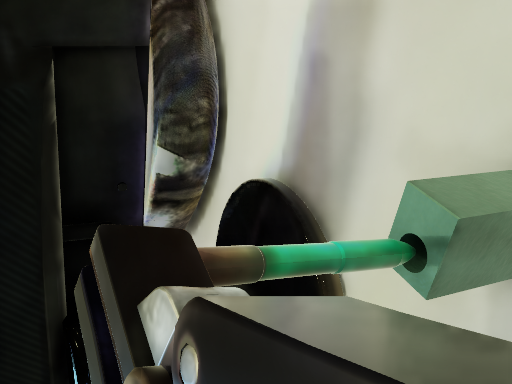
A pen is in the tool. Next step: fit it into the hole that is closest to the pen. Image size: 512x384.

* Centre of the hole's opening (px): [412, 253]
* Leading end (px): [412, 251]
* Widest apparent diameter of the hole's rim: 41 px
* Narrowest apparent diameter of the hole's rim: 28 px
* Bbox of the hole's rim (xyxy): [397, 233, 427, 273]
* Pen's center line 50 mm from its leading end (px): [314, 259]
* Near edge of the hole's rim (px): [426, 250]
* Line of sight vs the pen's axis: 34 degrees
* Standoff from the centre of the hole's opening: 1.2 mm
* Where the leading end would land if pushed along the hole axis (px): [415, 251]

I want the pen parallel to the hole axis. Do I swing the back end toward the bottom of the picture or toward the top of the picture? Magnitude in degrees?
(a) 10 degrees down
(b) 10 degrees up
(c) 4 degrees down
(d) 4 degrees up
c

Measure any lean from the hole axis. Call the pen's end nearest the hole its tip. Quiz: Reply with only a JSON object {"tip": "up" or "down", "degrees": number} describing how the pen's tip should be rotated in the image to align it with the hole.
{"tip": "up", "degrees": 4}

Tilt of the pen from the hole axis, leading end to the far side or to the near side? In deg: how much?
Far side, 13 degrees

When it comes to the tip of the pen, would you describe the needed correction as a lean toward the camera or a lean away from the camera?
Toward

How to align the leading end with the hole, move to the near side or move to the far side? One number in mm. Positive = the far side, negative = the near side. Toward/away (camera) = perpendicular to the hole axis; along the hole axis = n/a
+1.8

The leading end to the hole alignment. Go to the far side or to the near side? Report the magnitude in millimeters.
Far side, 1.8 mm
